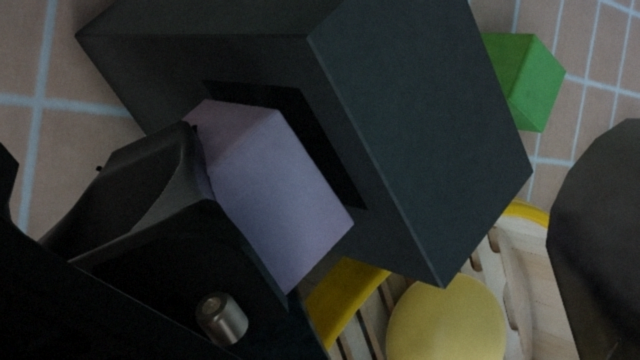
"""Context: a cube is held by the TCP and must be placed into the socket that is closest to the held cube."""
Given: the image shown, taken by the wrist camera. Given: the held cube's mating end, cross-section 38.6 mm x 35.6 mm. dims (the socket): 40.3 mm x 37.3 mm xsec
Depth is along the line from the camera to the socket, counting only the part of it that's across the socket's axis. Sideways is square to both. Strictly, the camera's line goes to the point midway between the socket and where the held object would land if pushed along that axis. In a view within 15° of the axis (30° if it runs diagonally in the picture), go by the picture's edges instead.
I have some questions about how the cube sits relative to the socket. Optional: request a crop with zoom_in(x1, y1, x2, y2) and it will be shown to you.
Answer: zoom_in(150, 0, 450, 300)
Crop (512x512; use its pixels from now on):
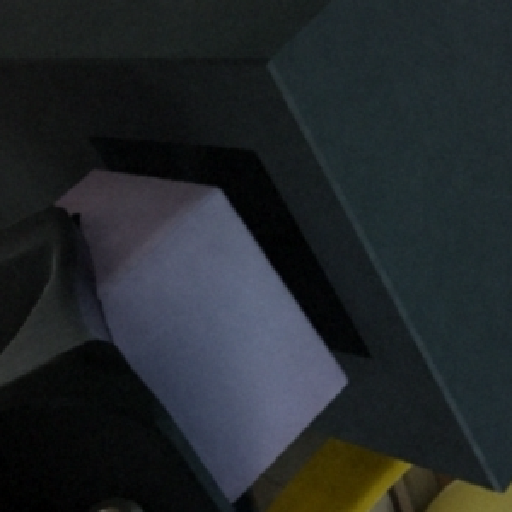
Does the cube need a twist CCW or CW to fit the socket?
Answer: It needs a 5° twist CW.
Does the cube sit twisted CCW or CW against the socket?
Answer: It sits twisted 5° CCW.
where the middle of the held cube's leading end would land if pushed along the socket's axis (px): x=228, y=258
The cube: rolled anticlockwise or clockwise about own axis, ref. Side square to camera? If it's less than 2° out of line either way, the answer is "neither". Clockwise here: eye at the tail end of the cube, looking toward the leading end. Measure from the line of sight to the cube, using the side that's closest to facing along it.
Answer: clockwise
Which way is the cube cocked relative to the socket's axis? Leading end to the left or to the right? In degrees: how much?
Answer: 1° right
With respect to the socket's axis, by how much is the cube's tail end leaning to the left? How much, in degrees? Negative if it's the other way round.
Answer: 1
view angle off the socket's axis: 66°
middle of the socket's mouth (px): x=225, y=244
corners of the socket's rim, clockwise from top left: x=84, y=134, x=254, y=149, x=374, y=360, x=202, y=316
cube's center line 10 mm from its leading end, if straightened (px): x=174, y=314
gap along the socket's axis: 2 mm
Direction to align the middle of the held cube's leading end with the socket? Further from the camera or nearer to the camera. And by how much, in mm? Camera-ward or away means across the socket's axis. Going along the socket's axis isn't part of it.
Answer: 2 mm nearer
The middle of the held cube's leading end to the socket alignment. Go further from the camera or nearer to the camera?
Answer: nearer
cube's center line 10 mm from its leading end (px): x=171, y=313
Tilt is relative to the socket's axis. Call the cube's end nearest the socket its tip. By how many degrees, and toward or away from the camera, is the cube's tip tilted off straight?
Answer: 4 degrees, toward the camera.
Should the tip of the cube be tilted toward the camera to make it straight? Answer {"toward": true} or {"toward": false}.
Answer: {"toward": false}
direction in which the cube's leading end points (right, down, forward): [0.66, -0.67, 0.35]
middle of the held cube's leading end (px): x=219, y=268
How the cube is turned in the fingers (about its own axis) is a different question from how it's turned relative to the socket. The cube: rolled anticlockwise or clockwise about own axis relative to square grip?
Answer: anticlockwise
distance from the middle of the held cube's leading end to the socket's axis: 3 mm
